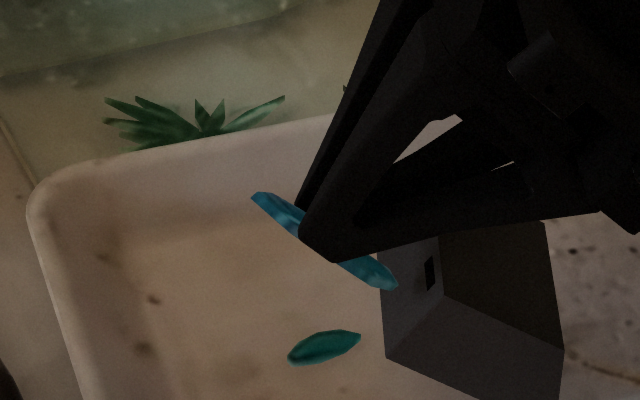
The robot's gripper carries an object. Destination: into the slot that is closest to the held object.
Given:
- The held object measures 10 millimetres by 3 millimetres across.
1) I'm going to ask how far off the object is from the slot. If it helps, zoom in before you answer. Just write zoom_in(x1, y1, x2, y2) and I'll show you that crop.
zoom_in(320, 240, 450, 370)
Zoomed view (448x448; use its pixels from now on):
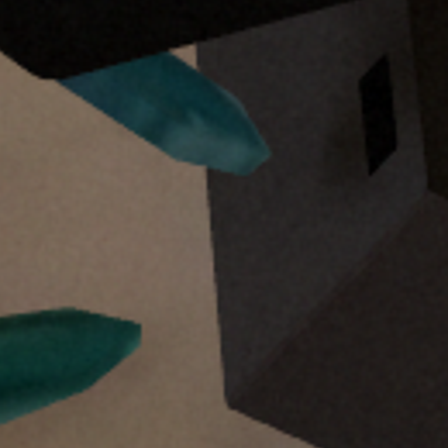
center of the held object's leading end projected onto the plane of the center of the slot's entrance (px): (323, 188)
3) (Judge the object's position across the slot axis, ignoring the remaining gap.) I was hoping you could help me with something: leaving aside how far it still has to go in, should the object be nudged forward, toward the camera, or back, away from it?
forward
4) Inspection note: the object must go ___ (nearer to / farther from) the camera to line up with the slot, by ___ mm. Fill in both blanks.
Nearer to, 3 mm
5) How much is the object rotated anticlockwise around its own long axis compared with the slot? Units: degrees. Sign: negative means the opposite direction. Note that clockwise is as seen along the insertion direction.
5
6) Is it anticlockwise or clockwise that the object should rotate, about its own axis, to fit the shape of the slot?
clockwise
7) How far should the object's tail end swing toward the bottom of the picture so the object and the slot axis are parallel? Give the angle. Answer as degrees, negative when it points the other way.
7
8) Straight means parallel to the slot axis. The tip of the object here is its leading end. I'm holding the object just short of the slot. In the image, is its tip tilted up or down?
Down
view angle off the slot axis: 63°
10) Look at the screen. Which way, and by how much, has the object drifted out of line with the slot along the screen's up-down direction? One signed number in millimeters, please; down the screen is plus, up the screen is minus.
+7 mm
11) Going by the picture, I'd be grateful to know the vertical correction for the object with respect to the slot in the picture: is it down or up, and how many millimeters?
Up, 7 mm
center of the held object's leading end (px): (258, 158)
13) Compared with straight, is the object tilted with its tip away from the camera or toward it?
It's tilted with its tip away from the camera.
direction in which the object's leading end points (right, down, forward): [0.73, 0.49, 0.47]
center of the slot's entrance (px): (378, 113)
